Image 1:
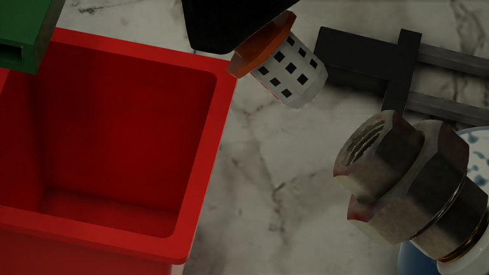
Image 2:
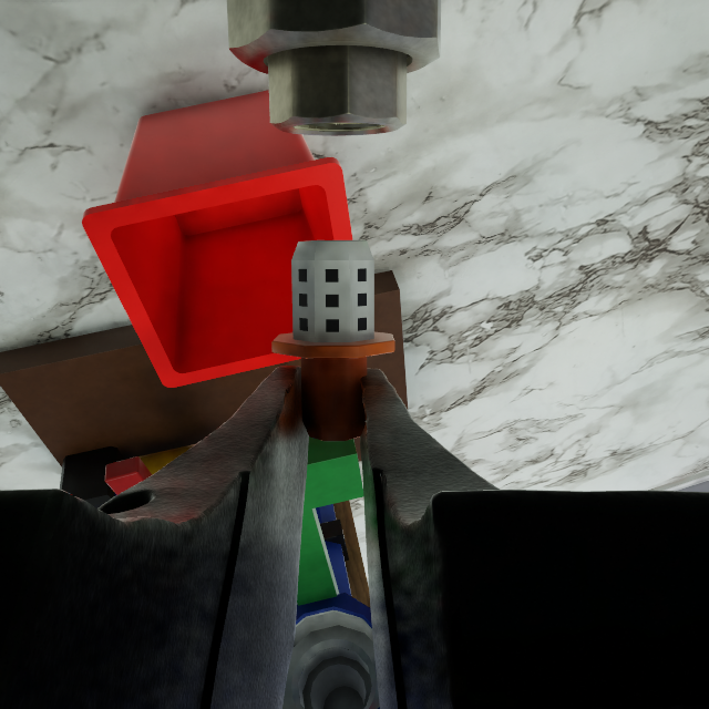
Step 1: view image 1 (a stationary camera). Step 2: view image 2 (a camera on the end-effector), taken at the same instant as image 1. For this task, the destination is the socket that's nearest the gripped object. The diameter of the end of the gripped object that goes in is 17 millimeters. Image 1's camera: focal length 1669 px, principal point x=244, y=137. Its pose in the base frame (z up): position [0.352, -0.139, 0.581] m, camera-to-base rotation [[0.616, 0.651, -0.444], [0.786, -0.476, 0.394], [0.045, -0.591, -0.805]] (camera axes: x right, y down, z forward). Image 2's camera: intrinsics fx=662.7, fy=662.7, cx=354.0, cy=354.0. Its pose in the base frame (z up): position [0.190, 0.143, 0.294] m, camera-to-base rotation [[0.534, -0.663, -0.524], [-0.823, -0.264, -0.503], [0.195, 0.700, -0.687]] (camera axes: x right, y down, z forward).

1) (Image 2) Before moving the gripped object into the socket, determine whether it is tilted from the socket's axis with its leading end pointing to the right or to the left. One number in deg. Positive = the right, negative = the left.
0.4
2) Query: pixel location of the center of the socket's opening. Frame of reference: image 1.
x=361, y=141
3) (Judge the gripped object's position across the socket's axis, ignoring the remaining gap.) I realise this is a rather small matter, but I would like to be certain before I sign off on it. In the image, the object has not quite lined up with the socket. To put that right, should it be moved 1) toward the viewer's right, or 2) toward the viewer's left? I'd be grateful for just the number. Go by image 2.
1
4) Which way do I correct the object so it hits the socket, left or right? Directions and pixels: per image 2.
right
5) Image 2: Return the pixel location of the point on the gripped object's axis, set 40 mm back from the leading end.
x=335, y=425
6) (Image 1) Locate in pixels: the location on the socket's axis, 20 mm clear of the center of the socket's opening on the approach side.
x=314, y=100
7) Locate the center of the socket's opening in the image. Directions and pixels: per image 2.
x=339, y=129
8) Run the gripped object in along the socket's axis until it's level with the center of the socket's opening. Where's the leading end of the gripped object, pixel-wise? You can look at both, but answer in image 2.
x=331, y=129
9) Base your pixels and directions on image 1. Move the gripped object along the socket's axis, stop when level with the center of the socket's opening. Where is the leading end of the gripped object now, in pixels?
x=363, y=137
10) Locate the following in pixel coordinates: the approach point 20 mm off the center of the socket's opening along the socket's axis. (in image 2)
x=340, y=229
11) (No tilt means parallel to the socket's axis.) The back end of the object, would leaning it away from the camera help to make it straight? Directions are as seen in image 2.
Yes
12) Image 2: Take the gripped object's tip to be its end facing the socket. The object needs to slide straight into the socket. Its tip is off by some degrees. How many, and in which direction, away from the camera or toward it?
3.4 degrees, away from the camera.
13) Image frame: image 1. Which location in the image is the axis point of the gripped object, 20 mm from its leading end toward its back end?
x=264, y=47
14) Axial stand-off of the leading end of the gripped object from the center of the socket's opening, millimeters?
22 mm
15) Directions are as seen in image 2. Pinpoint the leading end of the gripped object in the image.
x=333, y=240
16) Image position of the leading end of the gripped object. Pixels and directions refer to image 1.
x=310, y=91
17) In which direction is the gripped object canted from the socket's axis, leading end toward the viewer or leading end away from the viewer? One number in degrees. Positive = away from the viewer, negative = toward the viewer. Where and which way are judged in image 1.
1.9
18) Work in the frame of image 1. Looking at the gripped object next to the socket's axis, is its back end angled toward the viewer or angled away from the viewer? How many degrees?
toward, 1.9 degrees
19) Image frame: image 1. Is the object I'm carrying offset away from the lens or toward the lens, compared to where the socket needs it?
It's offset away from the lens.
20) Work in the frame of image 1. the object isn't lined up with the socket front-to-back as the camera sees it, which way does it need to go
forward, toward the camera
